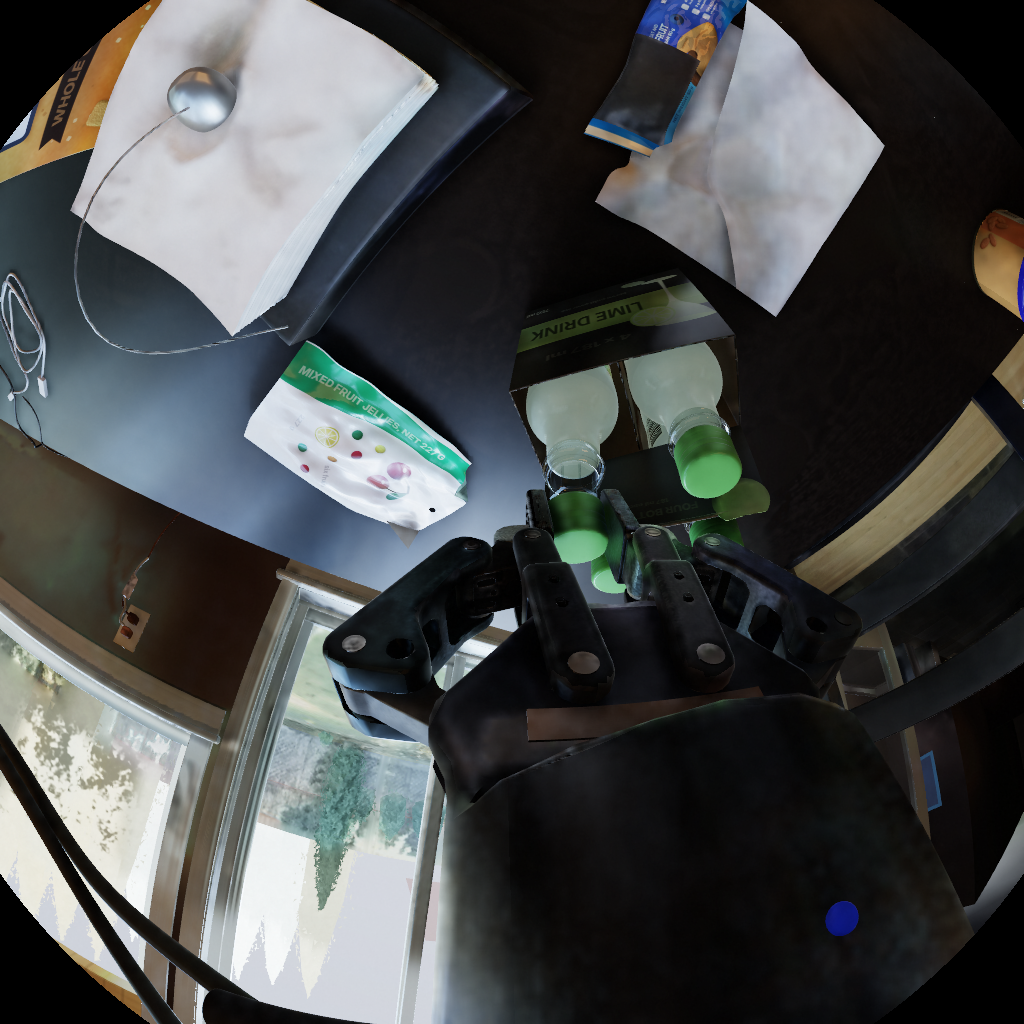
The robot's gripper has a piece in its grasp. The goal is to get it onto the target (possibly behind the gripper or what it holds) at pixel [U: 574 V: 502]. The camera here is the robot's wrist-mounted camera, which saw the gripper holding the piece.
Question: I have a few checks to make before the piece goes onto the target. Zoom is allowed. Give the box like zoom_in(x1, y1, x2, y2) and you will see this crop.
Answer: zoom_in(520, 440, 630, 550)
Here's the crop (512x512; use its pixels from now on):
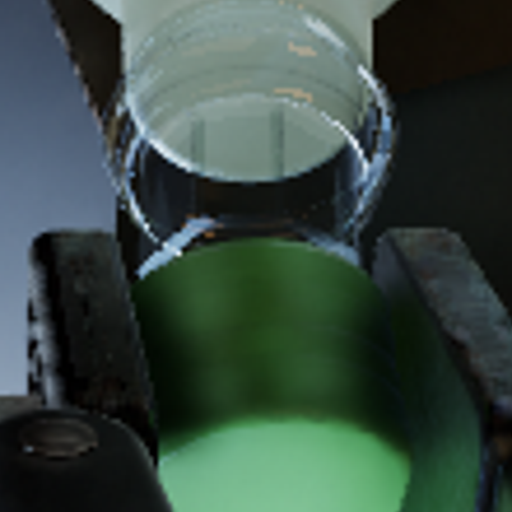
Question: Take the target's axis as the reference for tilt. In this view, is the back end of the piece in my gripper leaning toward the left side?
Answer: No
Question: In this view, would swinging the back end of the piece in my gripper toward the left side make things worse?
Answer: No
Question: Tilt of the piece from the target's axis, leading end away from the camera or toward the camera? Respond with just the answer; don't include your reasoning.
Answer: Toward
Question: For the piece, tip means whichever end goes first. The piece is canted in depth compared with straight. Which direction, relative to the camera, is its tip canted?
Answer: Toward the camera
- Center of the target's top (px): (252, 292)
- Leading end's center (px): (245, 330)
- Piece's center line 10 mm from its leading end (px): (257, 425)
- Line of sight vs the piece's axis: 52°
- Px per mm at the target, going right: 11.4
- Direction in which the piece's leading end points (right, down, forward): [-0.01, -0.79, 0.62]
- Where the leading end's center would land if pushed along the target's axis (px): (245, 293)
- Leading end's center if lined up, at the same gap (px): (252, 330)
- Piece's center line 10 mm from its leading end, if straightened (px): (246, 418)
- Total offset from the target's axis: 1 mm
